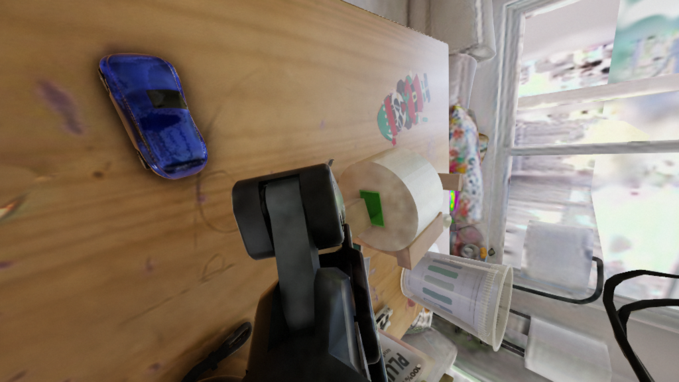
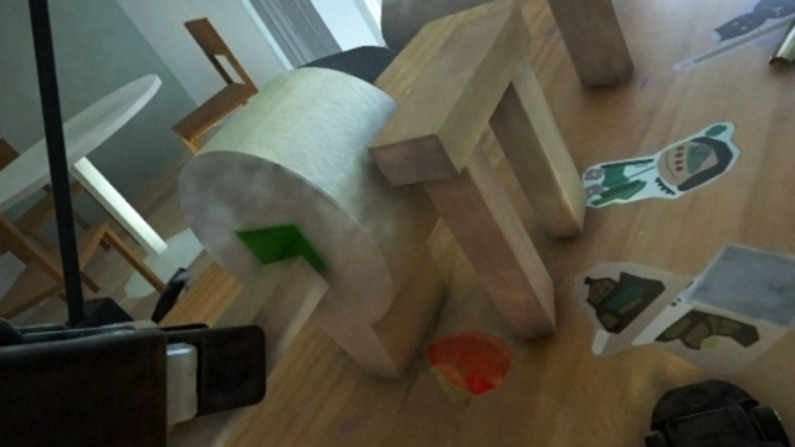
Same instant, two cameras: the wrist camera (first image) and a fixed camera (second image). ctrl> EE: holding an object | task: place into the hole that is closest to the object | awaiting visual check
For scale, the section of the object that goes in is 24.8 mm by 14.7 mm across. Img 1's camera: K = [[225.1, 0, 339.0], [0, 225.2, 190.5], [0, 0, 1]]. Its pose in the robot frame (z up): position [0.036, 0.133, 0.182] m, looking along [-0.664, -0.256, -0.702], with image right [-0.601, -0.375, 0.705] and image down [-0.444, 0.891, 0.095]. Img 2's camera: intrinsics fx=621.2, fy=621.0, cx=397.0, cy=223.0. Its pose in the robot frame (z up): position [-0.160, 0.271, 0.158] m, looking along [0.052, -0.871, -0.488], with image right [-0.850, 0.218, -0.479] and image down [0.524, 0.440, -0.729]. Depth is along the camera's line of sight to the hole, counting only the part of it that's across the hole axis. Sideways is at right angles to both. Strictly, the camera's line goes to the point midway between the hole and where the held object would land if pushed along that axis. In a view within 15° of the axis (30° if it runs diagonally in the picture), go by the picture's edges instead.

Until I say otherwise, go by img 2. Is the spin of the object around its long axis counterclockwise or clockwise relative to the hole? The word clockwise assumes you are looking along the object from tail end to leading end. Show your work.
Across its leading end, its midline runs from (279, 260) to (308, 290)
Matched to the hole, that would run from (281, 259) to (306, 290)
So it's rolled about 8° counterclockwise
=> counterclockwise
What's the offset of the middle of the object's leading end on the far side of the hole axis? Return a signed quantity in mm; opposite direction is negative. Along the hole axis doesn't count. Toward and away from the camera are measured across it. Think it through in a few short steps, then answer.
Img 2: leading end at (294, 275), hole at (281, 250)
Img 1: leading end at (361, 211), hole at (371, 208)
Let g be the gap along the axis, d the offset away from img 2's camera, and s the offset to the right in img 2
s ≈ 8.4 mm
In img 2 it looks 4.2 mm out along the axis: 0.87 g + 0.49 d - 0.01 s = 4.2
In img 1 it looks -2.5 mm across the axis (down is positive): -1.0 d - 0.08 s = -2.5
Solving: g = 3.9 mm, d = 1.8 mm
=> 1.8
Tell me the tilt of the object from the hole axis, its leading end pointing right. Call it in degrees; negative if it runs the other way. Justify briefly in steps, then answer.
Leading end at (294, 275)
50 mm back along its center line: (201, 404)
If it were straight, that would be at (202, 404)
The difference has a component of 0.6 px left
At about 3.55 px/mm, that's 0.6 / 3.55 = 0.2 mm
Its tail end leans asin(0.2 / 50) = 0° that way
=> 0
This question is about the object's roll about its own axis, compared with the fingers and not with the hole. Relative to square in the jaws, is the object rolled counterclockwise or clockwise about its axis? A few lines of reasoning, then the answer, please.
Across its leading end, its midline runs from (279, 260) to (308, 290)
Square in the fingers, that would run from (281, 259) to (306, 290)
So it's rolled about 8° counterclockwise
=> counterclockwise
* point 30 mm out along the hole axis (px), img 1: (348, 224)
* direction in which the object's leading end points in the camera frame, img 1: [0.68, -0.35, 0.64]
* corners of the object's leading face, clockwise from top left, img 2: (259, 265), (301, 254), (330, 285), (287, 294)
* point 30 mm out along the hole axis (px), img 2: (228, 319)
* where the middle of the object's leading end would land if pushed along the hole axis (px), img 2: (300, 266)
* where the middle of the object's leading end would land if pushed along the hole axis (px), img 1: (364, 209)
